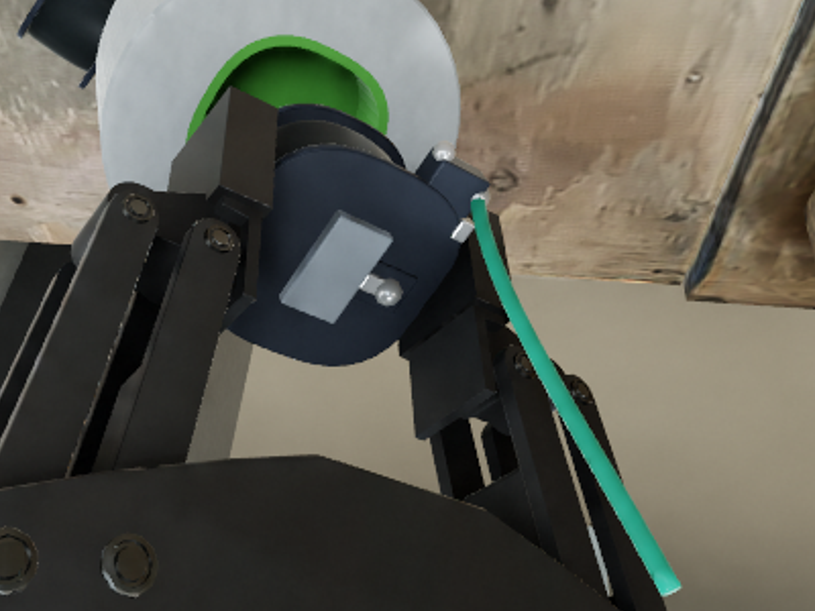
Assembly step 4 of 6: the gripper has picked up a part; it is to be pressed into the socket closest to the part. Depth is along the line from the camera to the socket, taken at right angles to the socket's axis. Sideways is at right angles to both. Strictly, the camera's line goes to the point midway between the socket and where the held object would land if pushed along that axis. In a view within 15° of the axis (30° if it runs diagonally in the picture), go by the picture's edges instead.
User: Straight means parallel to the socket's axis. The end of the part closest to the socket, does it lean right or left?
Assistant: It leans right.

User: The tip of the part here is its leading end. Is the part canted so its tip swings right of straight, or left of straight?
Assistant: Right

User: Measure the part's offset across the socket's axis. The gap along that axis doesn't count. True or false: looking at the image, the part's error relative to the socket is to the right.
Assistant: False

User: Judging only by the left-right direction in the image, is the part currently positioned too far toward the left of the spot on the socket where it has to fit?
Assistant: Yes

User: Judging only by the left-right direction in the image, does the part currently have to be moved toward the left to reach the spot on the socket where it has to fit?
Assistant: No

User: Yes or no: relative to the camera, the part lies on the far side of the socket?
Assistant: Yes

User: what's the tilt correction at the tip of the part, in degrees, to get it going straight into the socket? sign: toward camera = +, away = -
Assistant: -2°

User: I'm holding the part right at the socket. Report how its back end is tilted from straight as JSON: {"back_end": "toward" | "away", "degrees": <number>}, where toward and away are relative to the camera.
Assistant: {"back_end": "away", "degrees": 2}

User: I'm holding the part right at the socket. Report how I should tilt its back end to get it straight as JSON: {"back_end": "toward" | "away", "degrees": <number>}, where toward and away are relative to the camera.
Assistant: {"back_end": "toward", "degrees": 2}
